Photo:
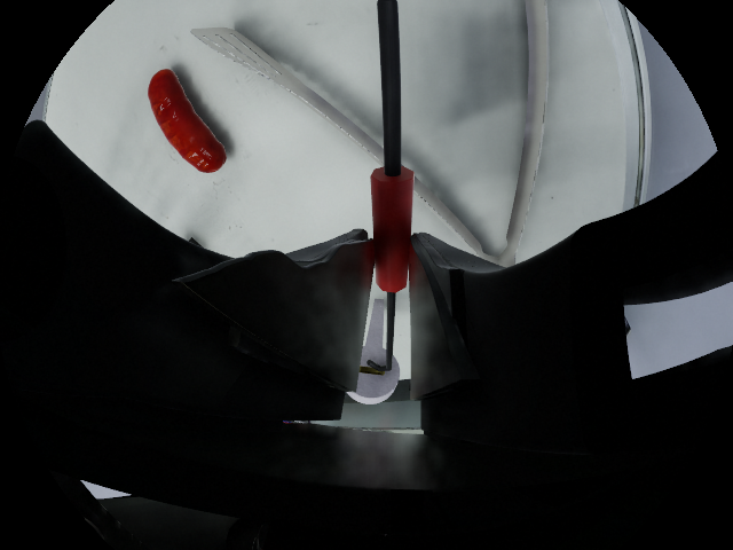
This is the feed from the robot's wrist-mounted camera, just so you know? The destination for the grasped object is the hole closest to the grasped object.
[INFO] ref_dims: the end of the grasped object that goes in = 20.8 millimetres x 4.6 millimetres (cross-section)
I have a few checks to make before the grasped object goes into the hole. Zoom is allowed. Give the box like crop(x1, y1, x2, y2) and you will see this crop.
crop(330, 290, 450, 410)
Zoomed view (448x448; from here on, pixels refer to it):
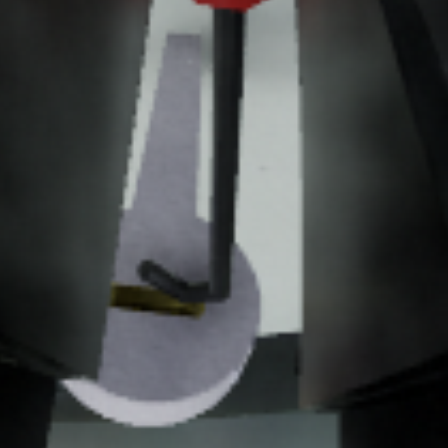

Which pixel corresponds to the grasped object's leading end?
[186, 297]

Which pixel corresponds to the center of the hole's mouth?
[153, 300]

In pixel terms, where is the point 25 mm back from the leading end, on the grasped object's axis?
[184, 251]

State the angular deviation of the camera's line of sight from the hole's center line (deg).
22

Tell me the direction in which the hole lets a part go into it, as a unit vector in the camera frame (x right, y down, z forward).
[-0.05, 0.68, 0.73]

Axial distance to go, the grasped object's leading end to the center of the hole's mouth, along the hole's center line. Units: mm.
Can't tell exactly at this size: roughly 0 to 16 mm. A closer look would settle it.

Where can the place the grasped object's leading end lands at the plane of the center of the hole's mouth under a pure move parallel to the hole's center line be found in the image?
[184, 303]

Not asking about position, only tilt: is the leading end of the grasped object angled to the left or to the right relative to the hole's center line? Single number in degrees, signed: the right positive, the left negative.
+6

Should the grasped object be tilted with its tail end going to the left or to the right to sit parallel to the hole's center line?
right

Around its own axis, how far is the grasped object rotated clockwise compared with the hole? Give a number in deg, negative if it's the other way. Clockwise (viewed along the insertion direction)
+6
